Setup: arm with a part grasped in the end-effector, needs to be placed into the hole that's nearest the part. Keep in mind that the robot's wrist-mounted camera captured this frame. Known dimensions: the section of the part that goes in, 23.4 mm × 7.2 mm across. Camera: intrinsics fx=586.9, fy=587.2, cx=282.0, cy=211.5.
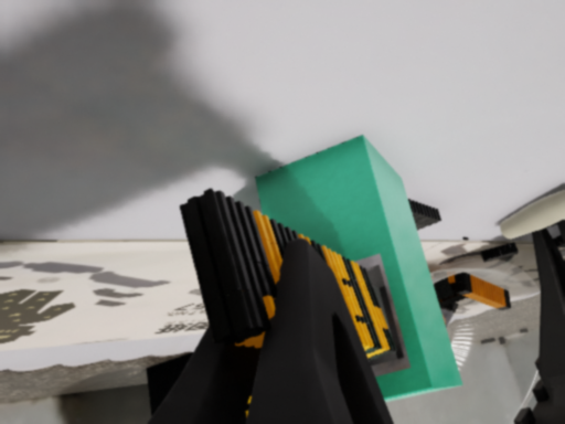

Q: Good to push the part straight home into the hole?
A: Not yet. Turn the part 6.6 deg clockwise, as seen from its rear end. Then guide it straight in.
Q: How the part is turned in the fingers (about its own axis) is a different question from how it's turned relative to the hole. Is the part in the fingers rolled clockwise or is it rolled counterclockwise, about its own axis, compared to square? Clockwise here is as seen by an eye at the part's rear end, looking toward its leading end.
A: Counterclockwise
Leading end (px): (370, 313)
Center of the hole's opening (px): (374, 314)
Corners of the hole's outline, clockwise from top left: (347, 274), (379, 264), (404, 357), (370, 366)
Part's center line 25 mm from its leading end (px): (336, 301)
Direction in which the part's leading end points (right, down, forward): [0.44, 0.25, 0.86]
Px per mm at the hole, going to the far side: 3.6
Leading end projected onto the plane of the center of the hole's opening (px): (374, 314)
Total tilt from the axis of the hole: 1.0 deg
